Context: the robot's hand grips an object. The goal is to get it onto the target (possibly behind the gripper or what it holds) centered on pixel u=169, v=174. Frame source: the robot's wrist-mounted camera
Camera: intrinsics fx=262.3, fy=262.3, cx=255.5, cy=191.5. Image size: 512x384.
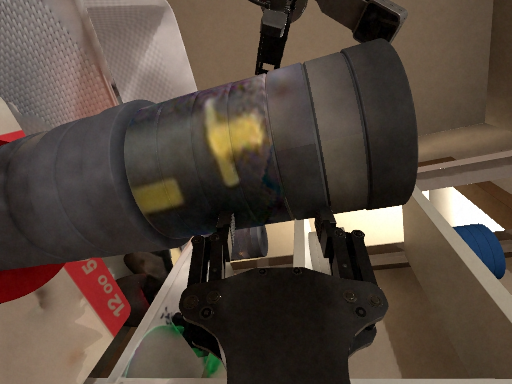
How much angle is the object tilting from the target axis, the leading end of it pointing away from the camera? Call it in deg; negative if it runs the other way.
-1
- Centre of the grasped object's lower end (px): (171, 173)
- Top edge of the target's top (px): (149, 100)
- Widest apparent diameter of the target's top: 153 px
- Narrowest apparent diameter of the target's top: 86 px
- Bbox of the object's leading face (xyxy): [122, 106, 201, 239]
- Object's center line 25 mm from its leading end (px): (196, 167)
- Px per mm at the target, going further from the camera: 0.6
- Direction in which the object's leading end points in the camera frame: [-0.96, 0.18, 0.23]
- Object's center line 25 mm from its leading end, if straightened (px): (196, 167)
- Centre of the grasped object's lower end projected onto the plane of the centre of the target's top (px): (169, 173)
